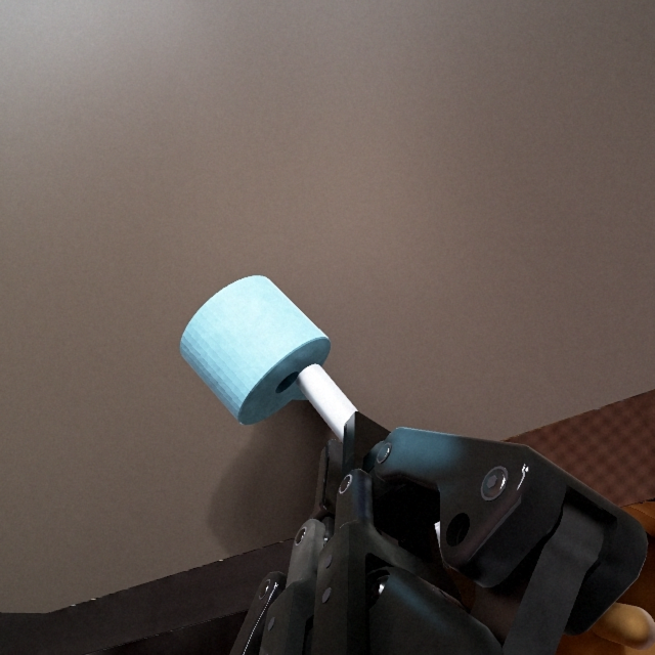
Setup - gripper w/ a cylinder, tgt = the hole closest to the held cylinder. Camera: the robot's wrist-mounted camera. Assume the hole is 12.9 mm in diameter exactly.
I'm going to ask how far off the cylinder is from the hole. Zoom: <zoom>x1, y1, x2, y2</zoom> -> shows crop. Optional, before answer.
<zoom>260, 270, 420, 430</zoom>
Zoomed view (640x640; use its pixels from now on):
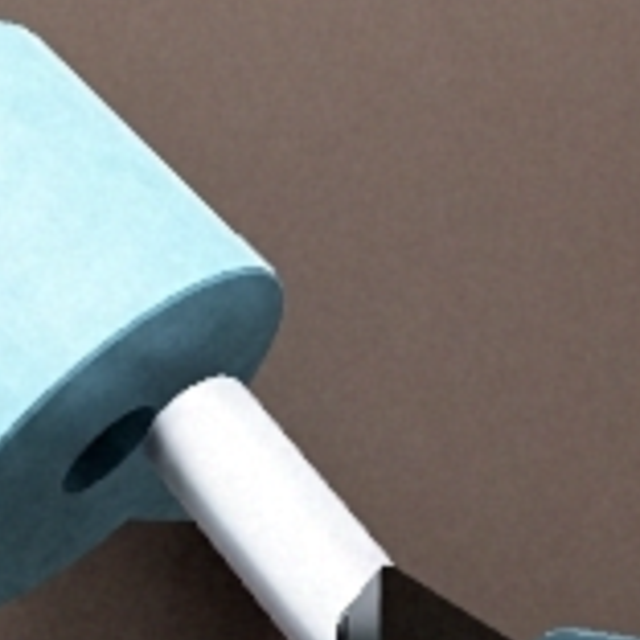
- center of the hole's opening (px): [109, 450]
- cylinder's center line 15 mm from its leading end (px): [278, 524]
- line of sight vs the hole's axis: 73 deg
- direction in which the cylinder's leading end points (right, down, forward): [-0.58, -0.65, 0.50]
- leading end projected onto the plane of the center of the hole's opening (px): [150, 375]
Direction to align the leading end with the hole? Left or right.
left
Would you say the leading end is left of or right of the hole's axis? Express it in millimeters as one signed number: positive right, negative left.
+8.4
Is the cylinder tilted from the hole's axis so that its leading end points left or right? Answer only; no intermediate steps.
right
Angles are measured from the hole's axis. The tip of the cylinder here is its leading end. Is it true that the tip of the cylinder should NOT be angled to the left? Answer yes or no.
no
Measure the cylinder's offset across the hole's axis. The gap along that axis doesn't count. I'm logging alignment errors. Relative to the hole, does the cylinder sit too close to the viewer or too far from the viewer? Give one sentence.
It sits too close to the viewer.
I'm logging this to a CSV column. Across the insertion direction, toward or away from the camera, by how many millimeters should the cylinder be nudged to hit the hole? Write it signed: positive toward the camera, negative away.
-9.0
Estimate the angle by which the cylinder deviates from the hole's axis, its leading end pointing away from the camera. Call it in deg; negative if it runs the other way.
+11
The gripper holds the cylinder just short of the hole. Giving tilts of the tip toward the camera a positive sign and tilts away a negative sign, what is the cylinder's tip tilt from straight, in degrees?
-11°
